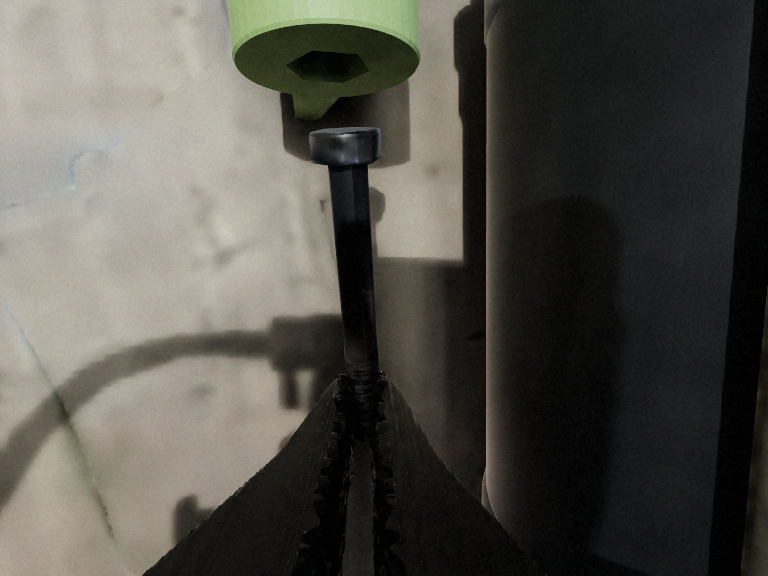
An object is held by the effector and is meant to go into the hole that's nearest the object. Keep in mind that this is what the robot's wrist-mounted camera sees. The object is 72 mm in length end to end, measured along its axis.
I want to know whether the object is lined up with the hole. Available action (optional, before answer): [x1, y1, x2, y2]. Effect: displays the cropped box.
[90, 0, 550, 460]
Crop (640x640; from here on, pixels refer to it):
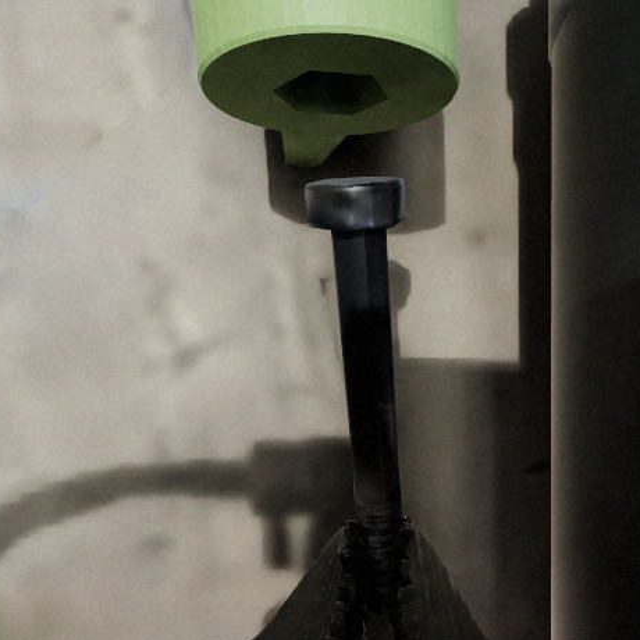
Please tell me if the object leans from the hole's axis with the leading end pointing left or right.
Left
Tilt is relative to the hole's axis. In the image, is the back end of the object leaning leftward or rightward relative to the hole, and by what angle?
Rightward, 2°
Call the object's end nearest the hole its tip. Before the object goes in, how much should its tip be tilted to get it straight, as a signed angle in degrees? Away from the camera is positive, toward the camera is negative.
+18°
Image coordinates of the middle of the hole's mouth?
[332, 94]
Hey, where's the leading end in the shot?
[355, 180]
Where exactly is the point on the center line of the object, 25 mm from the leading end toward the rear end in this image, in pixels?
[368, 361]
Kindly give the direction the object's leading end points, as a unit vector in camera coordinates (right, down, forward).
[-0.04, -0.90, -0.43]
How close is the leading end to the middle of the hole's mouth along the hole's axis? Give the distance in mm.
10.5 mm
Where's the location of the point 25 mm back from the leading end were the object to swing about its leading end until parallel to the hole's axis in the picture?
[364, 373]
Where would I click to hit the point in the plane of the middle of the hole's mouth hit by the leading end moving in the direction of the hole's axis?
[350, 94]
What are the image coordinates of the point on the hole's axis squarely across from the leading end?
[336, 180]
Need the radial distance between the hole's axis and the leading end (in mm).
2.3
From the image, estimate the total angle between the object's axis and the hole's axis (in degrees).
18
